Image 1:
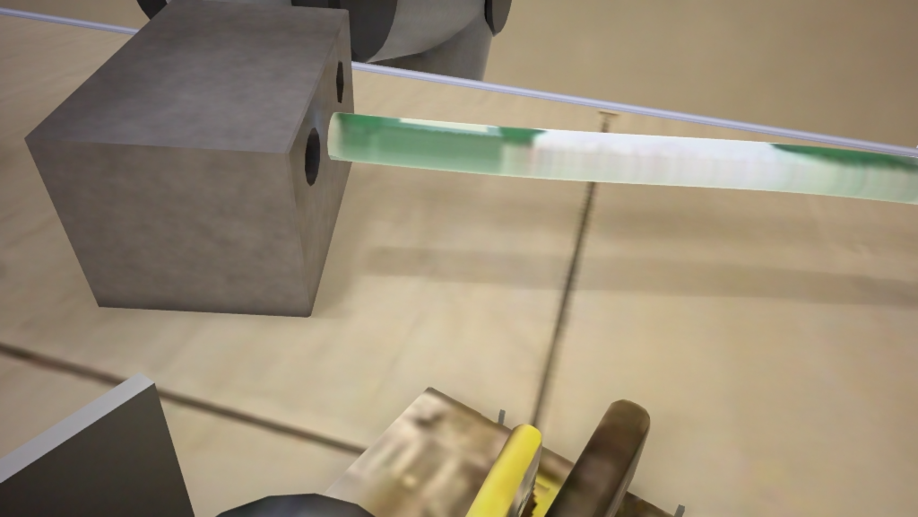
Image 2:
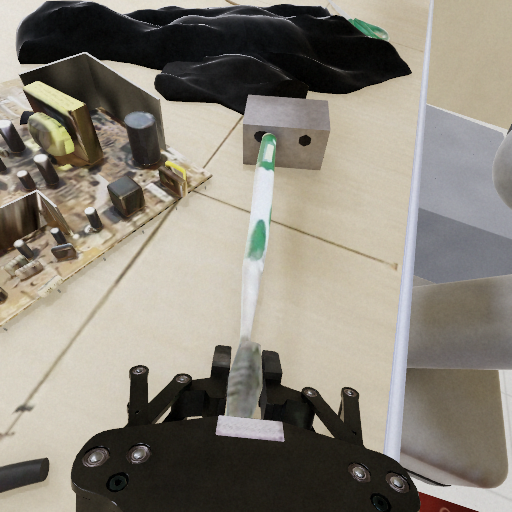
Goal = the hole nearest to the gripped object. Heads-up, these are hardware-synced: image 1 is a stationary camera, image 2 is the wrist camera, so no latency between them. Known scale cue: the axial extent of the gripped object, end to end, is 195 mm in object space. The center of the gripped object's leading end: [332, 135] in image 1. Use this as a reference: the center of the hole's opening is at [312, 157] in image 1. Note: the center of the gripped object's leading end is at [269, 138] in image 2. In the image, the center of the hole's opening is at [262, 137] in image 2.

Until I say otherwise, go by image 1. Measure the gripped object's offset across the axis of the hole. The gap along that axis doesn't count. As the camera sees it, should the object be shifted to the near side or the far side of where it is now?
the near side
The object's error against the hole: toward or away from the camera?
Away
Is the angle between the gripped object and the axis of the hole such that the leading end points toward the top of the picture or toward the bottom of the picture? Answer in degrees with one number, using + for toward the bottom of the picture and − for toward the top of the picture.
-1.4
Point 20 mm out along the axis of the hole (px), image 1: [418, 163]
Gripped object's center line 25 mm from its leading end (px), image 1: [460, 146]
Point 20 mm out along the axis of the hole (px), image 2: [260, 153]
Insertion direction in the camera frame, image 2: [0.09, -0.82, 0.56]
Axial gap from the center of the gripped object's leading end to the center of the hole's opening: 3.0 mm
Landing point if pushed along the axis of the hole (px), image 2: [269, 135]
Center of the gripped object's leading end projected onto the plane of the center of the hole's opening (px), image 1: [317, 134]
